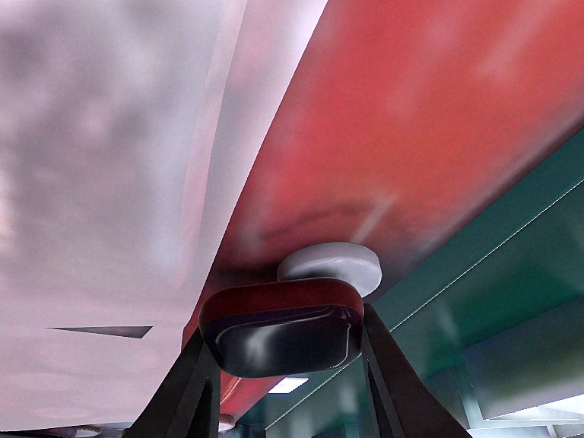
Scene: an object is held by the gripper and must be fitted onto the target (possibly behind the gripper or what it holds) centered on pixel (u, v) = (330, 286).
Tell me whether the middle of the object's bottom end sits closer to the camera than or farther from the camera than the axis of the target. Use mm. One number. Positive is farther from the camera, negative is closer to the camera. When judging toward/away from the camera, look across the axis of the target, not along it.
+6.2
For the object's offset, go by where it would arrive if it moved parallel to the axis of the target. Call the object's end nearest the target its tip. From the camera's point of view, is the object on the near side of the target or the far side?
The far side.
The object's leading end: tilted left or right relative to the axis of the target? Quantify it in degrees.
0°
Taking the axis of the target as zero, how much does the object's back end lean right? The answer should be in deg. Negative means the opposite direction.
0
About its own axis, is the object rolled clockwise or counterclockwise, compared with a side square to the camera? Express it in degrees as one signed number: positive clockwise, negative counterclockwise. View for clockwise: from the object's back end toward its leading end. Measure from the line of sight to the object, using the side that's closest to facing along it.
-5
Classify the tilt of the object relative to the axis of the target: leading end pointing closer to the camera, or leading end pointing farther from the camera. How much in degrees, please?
farther, 7°
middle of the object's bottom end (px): (283, 312)
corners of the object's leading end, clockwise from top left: (200, 285), (352, 268), (350, 333), (229, 346)
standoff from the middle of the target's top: 3.9 mm
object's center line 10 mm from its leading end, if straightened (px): (286, 346)
